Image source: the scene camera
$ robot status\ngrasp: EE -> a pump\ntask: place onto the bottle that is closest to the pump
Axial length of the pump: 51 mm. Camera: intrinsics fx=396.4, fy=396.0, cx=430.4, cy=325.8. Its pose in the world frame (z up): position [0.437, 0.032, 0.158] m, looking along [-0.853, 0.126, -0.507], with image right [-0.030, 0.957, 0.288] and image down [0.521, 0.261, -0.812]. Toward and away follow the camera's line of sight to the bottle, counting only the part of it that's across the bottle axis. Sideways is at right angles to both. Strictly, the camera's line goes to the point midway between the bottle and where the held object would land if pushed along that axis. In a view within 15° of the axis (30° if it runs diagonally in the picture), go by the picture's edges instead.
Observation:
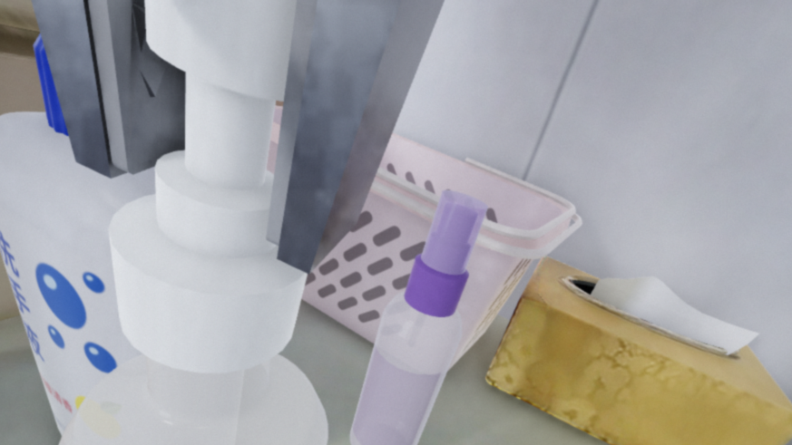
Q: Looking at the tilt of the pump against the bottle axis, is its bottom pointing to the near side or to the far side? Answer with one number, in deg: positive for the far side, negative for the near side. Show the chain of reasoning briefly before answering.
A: If it were straight, the pump would be seen about 56° from end-on
It's seen about 45° from end-on
Its tail end leans 56 - 45 = 11° to the near side, so its bottom points to the far side
=> 11
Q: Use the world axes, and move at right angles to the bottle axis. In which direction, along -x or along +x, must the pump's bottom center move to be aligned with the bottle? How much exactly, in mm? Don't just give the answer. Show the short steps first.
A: Move right ≈ -0.5 mm, along [-0.43, 0.90, 0.00]
Move to the far side ≈ -0.1 mm, along [-0.90, -0.43, 0.00]
x: -0.5 × -0.43 + -0.1 × -0.9 = 0.3 mm
=> 0.3 mm +x
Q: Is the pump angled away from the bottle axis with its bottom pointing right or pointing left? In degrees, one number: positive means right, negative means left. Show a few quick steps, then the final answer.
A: Bottom at (215, 316)
30 mm back along its center line: (221, 136)
If it were straight, that would be at (218, 121)
The difference has a component of 3.0 px right
At about 9.47 px/mm, that's 3.0 / 9.47 = 0.3 mm
Its tail end leans asin(0.3 / 30) = 1° that way, so its bottom points left
=> -1
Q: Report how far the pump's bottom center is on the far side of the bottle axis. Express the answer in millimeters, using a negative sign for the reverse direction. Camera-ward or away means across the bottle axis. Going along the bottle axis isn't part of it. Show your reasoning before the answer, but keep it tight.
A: Bottom at (215, 316), bottle at (211, 380)
Gap along the axis ≈ 14.1 mm
Pushed straight on, it lands at (214, 379)
Its miss has a component of 0.4 px to the far side
Scale that way ≈ 3.71 px/mm
Offset = 0.4 / 3.71 = 0.1 mm
=> 0.1
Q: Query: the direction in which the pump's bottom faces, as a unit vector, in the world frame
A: [-0.16, -0.09, -0.98]
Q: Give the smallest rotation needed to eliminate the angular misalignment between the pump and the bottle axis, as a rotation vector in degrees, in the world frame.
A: [5, -9, 0]
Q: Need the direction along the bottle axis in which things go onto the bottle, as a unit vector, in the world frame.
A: [0.00, 0.00, -1.00]
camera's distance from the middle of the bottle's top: 8.3 cm
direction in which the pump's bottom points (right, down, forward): [-0.36, 0.69, 0.62]
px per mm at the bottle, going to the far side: 3.7
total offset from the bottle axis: 0.5 mm
